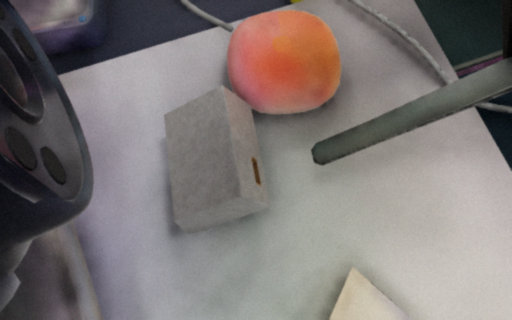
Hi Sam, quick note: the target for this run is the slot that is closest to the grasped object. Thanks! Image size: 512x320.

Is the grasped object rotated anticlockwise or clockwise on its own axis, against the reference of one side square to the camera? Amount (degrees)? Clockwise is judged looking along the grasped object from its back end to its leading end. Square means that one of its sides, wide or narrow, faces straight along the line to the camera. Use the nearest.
Clockwise, 32°
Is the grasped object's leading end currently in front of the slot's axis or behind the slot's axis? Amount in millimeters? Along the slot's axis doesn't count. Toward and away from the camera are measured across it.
In front, 4.2 mm
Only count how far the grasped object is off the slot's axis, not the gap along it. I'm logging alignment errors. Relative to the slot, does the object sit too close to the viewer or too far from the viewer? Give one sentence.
It sits too close to the viewer.
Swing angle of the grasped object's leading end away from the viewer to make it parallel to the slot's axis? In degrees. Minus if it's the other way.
1
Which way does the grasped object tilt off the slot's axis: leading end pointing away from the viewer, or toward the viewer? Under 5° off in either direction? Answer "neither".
neither
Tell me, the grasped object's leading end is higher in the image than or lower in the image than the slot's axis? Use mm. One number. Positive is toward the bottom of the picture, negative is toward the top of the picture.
3.2
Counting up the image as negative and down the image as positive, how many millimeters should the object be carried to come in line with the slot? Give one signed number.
-3.2 mm
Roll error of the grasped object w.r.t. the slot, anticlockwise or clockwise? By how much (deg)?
Clockwise, 7°
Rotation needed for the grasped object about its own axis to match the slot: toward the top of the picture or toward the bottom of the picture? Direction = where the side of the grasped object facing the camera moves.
Down
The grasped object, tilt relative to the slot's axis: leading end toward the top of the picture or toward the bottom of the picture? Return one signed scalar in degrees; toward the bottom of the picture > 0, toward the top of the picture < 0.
1
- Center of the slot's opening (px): [256, 171]
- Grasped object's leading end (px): [313, 156]
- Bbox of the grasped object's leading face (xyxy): [310, 147, 316, 166]
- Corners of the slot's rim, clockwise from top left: [251, 157], [256, 160], [260, 184], [256, 182]
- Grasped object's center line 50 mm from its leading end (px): [439, 103]
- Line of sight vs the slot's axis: 65°
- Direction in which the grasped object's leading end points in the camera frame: [-0.84, 0.37, 0.39]
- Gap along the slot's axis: 27.7 mm
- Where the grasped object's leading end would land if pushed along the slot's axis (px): [255, 179]
